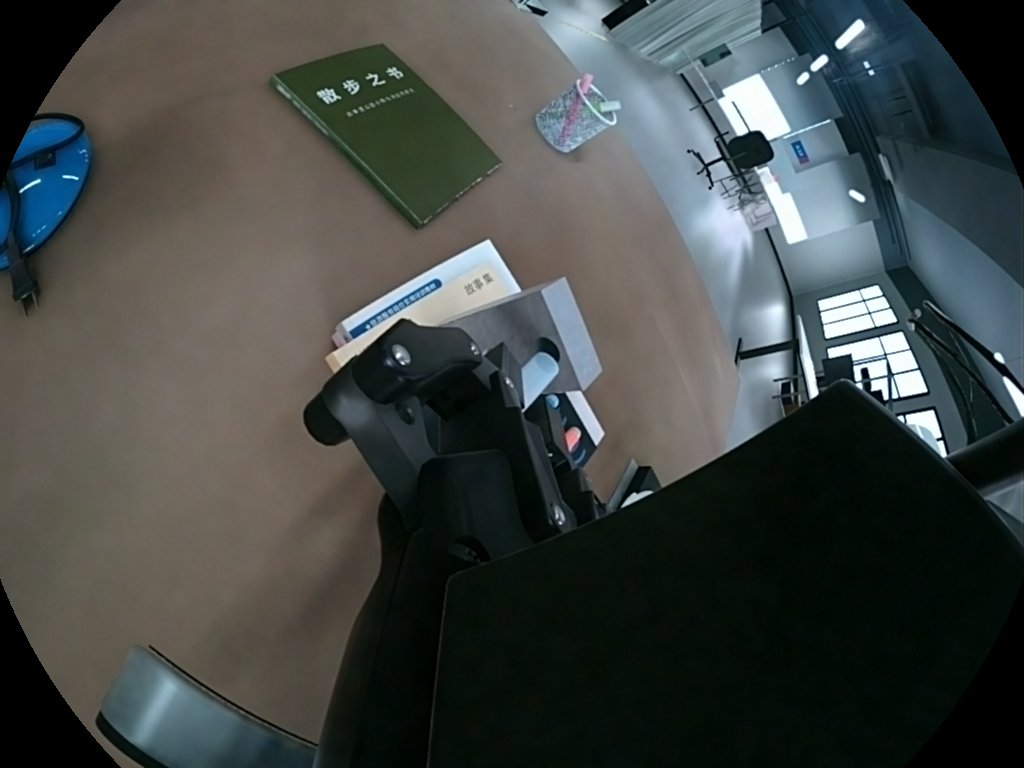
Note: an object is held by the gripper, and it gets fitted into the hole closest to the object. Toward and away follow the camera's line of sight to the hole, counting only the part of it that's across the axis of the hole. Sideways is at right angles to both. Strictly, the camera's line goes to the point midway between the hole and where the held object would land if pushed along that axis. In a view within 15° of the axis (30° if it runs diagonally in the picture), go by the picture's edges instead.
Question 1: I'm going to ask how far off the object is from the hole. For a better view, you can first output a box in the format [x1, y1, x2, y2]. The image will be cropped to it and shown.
[490, 310, 590, 410]
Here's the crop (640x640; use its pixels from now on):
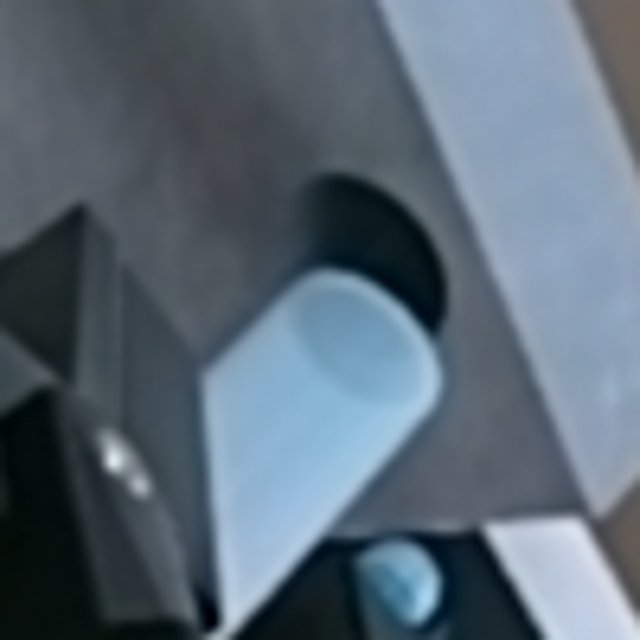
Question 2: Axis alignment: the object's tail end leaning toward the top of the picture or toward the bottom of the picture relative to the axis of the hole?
Down
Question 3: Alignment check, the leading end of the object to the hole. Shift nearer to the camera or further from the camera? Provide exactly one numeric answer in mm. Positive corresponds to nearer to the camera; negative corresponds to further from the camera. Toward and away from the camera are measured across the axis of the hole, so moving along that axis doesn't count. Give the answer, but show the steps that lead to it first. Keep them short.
Leading end at [361, 346], hole at [358, 268]
Gap along the axis ≈ 2.0 mm
Pushed straight in, it lands at [374, 335]
Its miss has a component of 31.1 px further from the camera
Scale that way ≈ 8.42 px/mm
Offset = 31.1 / 8.42 = 3.7 mm
Final answer: +3.7
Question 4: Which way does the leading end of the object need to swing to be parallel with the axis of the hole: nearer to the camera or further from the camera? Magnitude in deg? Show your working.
If it were straight, the object would be seen about 46° from end-on
It's seen about 54° from end-on
Its tail end leans 54 - 46 = 8° further from the camera, so its leading end points nearer to the camera
Final answer: Further, 8 deg
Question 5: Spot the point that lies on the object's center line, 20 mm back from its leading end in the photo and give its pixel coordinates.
[221, 496]
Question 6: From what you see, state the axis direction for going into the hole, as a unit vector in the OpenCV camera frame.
[0.61, -0.50, 0.62]
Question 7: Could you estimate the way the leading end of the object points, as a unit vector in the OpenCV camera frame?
[0.61, -0.62, 0.50]
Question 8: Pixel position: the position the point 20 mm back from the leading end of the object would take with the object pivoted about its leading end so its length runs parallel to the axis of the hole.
[222, 465]
